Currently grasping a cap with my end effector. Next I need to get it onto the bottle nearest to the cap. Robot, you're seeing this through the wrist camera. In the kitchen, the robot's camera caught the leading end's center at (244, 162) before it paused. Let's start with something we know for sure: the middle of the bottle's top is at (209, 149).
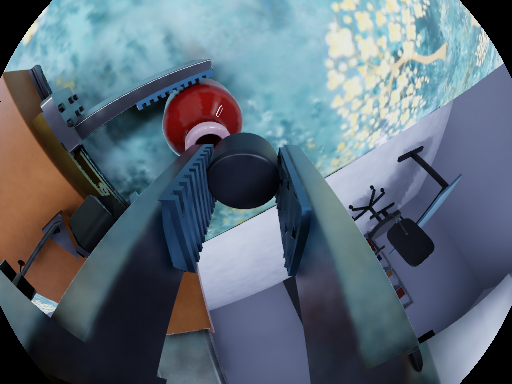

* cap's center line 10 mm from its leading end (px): (242, 177)
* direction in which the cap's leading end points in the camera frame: [0.01, -0.66, 0.75]
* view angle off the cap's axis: 33 deg
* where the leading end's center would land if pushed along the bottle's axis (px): (234, 142)
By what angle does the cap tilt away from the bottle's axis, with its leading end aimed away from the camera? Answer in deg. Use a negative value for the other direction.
9
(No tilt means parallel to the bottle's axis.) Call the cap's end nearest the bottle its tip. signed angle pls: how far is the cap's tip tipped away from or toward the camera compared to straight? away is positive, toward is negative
+9°
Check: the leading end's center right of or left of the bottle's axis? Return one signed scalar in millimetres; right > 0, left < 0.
11.5
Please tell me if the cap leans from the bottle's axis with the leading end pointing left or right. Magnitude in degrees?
right, 18 deg
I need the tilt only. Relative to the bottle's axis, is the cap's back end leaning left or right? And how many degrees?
left, 18 deg
